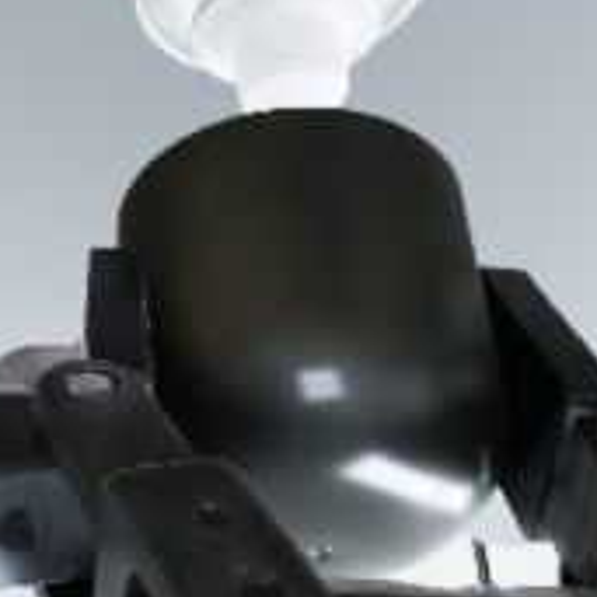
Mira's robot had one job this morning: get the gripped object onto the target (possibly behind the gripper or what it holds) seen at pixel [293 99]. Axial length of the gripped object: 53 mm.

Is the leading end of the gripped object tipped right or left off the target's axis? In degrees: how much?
right, 1°

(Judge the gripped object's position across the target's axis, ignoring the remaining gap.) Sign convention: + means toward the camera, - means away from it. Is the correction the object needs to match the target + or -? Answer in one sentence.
The correction is -.

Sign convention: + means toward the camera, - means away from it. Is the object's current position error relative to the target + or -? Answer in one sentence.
The error is +.

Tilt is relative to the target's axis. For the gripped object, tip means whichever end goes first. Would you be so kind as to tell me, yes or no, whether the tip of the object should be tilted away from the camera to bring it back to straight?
No

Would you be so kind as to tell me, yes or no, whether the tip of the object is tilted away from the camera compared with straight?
Yes

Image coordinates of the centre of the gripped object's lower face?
(286, 228)

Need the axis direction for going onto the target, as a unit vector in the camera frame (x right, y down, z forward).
[-0.03, -0.90, 0.44]

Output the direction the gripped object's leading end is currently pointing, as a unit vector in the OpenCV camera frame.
[0.03, -0.79, 0.61]

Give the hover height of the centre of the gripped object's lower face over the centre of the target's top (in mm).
25.3 mm

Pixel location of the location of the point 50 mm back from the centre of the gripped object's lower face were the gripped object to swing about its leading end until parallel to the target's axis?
(325, 557)

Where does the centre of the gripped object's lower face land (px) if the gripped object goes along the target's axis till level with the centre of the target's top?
(270, 91)
